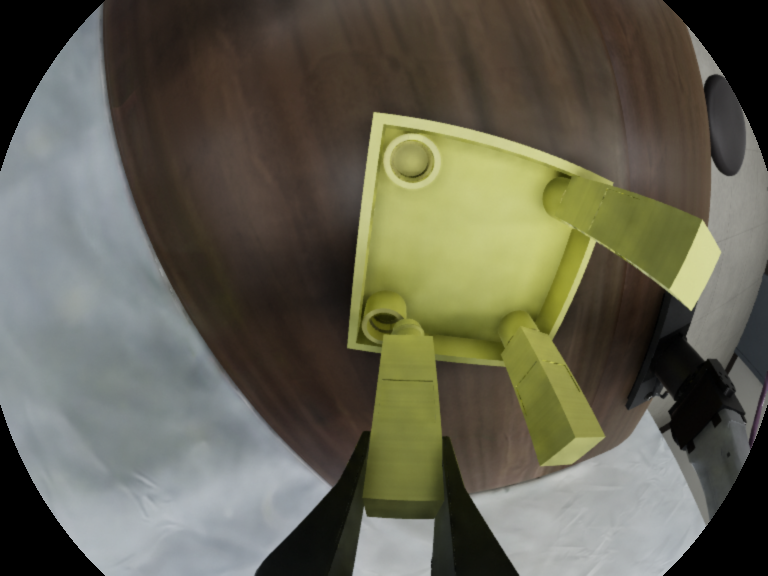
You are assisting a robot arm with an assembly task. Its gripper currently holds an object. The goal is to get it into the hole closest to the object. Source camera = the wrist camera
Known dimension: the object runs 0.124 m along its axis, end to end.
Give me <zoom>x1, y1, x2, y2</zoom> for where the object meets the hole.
<zoom>350, 290, 480, 420</zoom>
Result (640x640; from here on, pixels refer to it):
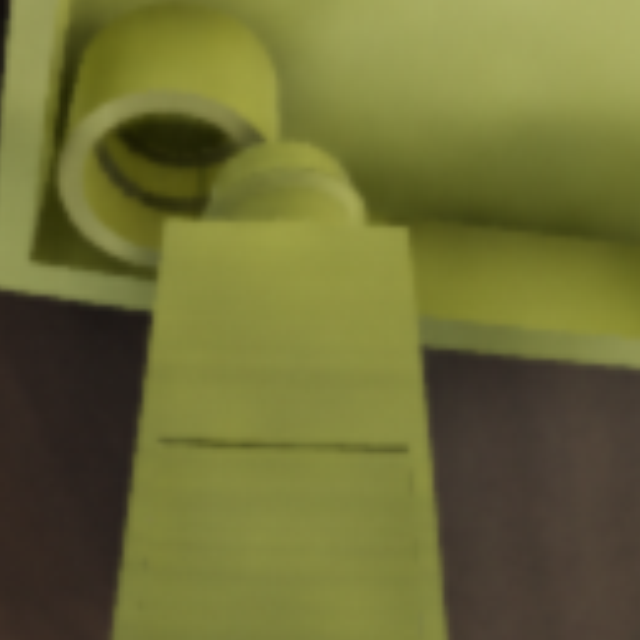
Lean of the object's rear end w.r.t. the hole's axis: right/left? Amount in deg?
1° left
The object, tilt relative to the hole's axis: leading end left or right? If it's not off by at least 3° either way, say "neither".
neither
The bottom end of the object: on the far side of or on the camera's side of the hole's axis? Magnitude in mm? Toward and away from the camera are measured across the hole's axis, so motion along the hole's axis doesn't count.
1 mm to the far side
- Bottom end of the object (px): (281, 197)
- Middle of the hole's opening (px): (167, 183)
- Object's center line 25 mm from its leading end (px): (280, 312)
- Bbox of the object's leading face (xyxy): [210, 138, 352, 251]
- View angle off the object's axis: 37°
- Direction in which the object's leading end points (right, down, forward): [0.08, -0.47, 0.88]
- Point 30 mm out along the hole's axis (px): (153, 323)
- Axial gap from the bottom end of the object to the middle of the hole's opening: 1 mm
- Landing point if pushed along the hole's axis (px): (281, 194)
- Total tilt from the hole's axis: 1°
